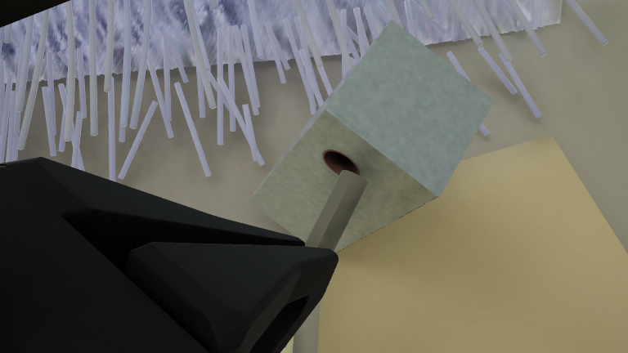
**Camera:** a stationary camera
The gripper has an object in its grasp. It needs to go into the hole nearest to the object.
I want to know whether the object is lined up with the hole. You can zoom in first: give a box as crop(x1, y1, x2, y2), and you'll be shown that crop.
crop(270, 120, 430, 280)
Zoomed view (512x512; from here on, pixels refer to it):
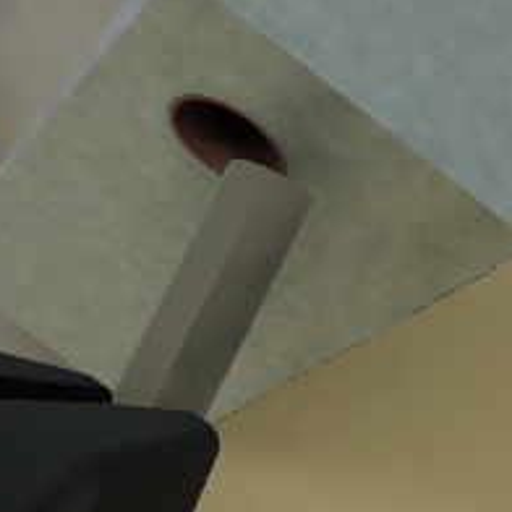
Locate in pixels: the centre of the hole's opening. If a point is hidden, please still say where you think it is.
[226, 141]
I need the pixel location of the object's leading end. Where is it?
[273, 179]
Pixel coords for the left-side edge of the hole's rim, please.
[176, 108]
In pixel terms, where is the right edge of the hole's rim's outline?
[277, 175]
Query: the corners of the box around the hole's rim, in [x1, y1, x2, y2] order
[174, 99, 279, 182]
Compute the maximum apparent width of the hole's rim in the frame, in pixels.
122 px
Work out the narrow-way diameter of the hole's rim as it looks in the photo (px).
58 px
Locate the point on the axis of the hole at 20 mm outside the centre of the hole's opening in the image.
[109, 312]
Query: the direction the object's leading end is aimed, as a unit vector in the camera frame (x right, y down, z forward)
[0.45, -0.87, 0.17]
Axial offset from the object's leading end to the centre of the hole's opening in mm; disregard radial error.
3 mm
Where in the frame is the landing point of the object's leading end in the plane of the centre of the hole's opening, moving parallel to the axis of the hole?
[290, 153]
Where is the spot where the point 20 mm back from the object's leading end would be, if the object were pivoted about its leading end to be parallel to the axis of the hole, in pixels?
[154, 358]
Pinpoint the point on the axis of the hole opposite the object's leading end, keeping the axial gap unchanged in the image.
[209, 167]
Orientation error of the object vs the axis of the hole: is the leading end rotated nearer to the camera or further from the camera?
Nearer
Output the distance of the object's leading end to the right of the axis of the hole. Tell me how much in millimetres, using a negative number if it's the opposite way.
5
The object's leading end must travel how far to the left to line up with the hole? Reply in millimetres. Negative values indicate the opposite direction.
5
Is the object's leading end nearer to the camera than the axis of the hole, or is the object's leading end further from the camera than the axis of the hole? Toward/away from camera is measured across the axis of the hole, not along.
Nearer
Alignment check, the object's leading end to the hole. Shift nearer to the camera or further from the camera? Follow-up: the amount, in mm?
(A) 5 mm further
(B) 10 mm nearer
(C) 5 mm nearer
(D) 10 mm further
A
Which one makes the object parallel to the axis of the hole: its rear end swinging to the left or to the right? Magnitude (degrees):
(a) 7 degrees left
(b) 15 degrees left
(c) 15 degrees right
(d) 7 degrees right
a
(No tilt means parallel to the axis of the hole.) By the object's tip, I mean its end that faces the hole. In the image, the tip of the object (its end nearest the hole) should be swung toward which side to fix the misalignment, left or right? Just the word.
right
